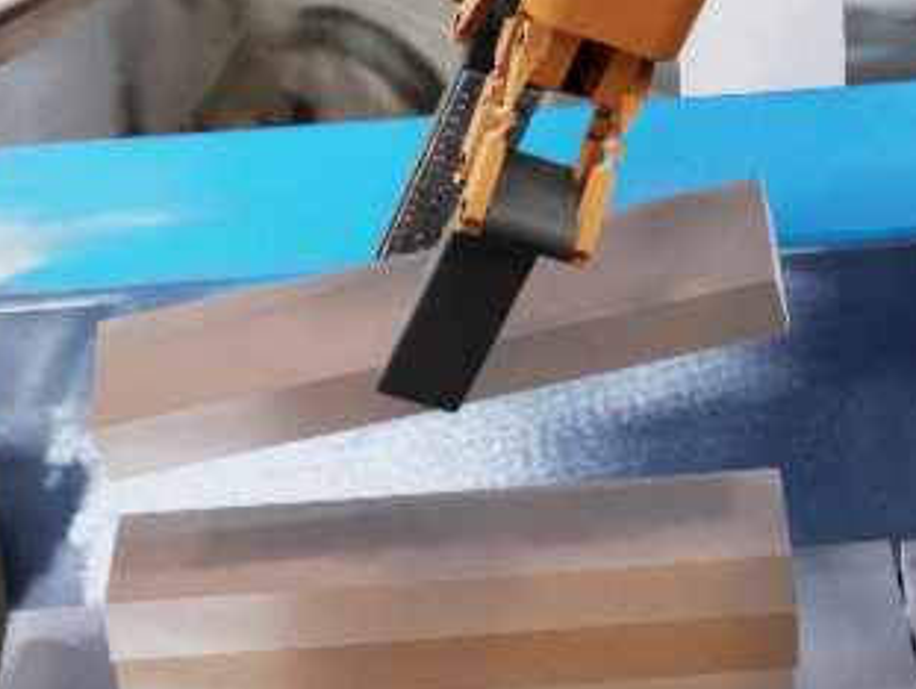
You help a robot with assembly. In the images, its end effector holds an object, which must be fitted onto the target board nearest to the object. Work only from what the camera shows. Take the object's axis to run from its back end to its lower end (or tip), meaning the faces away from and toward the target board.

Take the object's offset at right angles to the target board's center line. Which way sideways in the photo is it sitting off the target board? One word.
right

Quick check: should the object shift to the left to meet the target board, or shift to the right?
It should shift to the left.

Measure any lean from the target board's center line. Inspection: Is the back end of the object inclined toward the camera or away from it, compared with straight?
The back end is inclined 9° toward the camera.

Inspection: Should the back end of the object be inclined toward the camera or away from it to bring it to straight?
The back end should be inclined 9° away from the camera.

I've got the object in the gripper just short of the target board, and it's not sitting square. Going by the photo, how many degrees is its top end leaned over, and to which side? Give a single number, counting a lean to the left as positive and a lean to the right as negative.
11°

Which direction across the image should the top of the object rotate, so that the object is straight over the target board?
Right
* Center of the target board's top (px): x=451, y=534
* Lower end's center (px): x=448, y=353
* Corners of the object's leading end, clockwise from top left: x=118, y=373, x=773, y=227, x=789, y=331, x=109, y=482
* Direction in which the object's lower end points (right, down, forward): [0.17, 0.79, 0.59]
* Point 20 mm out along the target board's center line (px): x=445, y=467
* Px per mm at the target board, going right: 3.9
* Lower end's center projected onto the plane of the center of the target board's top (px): x=463, y=526
